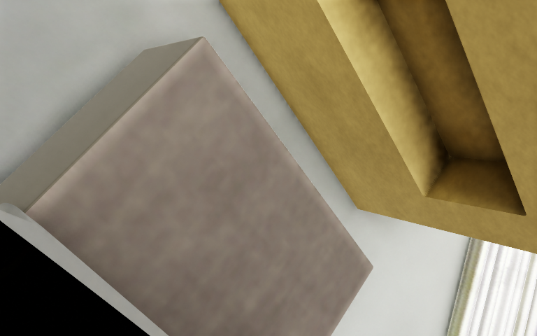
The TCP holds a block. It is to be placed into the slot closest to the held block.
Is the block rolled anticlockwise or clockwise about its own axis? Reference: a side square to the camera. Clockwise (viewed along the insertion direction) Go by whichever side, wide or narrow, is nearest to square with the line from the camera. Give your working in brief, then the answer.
Across its leading end, its midline runs from [171, 41] to [338, 253]
Square to the camera, that would run from [150, 70] to [387, 261]
So it's rolled about 33° clockwise
Final answer: Clockwise
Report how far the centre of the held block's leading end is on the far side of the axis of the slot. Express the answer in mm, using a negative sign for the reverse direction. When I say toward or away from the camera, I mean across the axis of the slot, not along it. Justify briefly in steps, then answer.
Leading end at [269, 165], slot at [417, 93]
Gap along the axis ≈ 24.8 mm
Pushed straight in, it lands at [330, 93]
Its miss has a component of 52.7 px further from the camera
Scale that way ≈ 2.68 px/mm
Offset = 52.7 / 2.68 = 19.7 mm
Final answer: +19.7
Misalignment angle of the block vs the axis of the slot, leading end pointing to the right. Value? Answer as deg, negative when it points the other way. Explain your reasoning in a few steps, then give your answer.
Leading end at [269, 165]
30 mm back along its center line: [182, 273]
If it were straight, that would be at [180, 271]
The difference has a component of 3.0 px to the right
At about 4.91 px/mm, that's 3.0 / 4.91 = 0.6 mm
Its tail end leans asin(0.6 / 30) = 1° that way, so its leading end points to the left
Final answer: -1
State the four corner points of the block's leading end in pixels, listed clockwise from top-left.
[144, 47], [204, 33], [375, 267], [306, 242]
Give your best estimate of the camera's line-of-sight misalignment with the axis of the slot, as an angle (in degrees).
51 degrees
